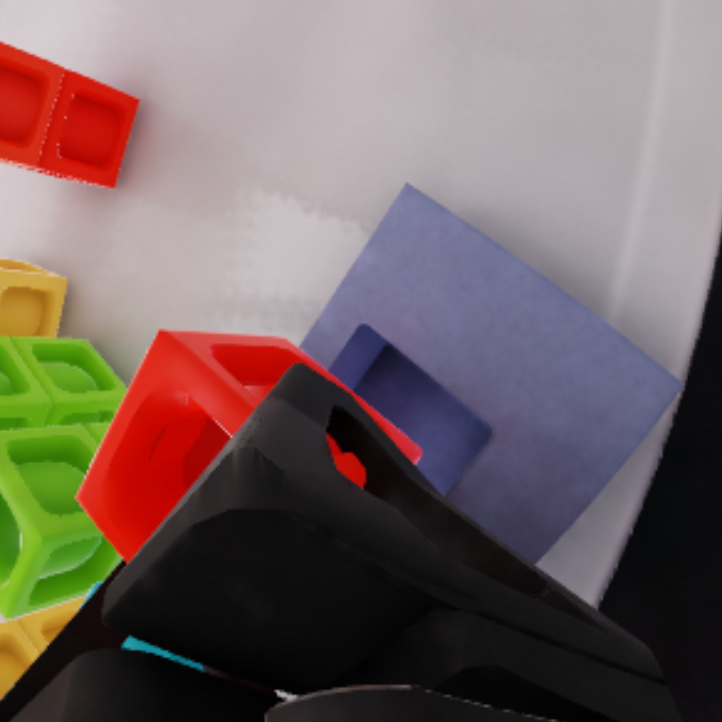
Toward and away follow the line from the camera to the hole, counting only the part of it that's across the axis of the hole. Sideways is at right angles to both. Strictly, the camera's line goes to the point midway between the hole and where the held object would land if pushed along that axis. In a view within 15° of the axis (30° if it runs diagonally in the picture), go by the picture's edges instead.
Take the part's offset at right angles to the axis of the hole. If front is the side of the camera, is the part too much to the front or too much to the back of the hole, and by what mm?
Too much to the back, 8.6 mm.

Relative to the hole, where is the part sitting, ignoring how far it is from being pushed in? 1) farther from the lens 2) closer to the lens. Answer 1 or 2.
1

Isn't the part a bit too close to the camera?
No

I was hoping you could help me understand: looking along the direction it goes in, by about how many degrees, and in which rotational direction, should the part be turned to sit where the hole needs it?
2° clockwise
